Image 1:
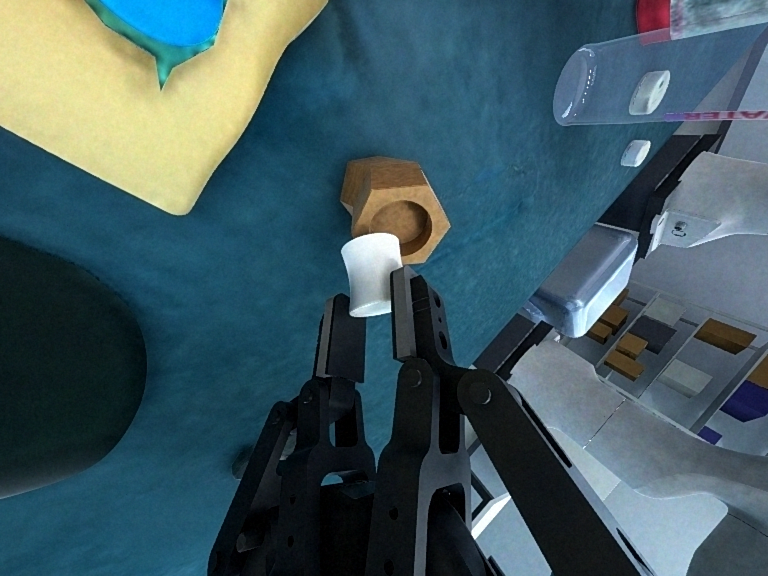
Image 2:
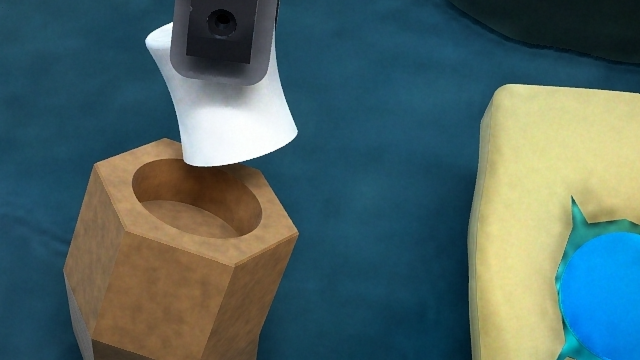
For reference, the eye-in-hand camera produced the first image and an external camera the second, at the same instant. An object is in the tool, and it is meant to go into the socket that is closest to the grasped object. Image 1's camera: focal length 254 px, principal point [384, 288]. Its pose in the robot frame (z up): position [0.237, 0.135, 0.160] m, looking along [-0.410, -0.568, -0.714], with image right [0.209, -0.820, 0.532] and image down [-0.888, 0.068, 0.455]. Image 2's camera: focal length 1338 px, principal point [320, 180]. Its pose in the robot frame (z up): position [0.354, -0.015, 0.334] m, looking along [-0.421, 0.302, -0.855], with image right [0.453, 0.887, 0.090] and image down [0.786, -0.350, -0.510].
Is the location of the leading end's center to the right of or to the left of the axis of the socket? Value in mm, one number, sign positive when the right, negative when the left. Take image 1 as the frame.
-15.9
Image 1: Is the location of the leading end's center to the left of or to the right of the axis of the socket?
left
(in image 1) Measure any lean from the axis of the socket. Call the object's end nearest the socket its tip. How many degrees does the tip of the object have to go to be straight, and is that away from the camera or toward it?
33.2°, away from the camera
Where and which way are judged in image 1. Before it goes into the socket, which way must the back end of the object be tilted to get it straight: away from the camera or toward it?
The back end must be tilted 33.2° toward the camera.
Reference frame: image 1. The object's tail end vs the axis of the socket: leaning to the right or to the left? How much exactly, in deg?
6.6 deg right
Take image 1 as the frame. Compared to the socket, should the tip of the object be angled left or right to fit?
Right.
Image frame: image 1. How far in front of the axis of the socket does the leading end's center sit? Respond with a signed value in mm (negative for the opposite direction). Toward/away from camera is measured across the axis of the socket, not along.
-2.2
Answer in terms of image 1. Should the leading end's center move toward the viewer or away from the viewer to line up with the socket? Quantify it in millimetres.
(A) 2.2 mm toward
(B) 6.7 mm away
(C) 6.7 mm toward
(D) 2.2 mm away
A
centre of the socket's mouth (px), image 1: [400, 230]
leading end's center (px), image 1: [370, 247]
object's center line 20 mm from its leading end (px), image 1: [378, 286]
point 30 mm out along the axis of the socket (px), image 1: [408, 267]
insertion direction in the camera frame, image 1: [-0.05, -0.68, 0.74]
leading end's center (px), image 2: [240, 144]
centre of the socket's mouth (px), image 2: [197, 197]
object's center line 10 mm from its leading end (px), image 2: [230, 105]
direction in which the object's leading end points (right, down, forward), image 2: [0.22, 0.92, 0.31]
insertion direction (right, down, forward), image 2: [-0.32, 0.81, 0.49]
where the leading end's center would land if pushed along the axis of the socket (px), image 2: [230, 173]
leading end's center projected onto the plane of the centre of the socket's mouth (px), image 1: [370, 238]
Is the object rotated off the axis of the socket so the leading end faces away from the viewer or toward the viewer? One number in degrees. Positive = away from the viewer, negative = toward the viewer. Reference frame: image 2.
-10.3
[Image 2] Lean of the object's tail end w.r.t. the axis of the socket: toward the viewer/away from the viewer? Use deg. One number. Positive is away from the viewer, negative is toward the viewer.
+10.3
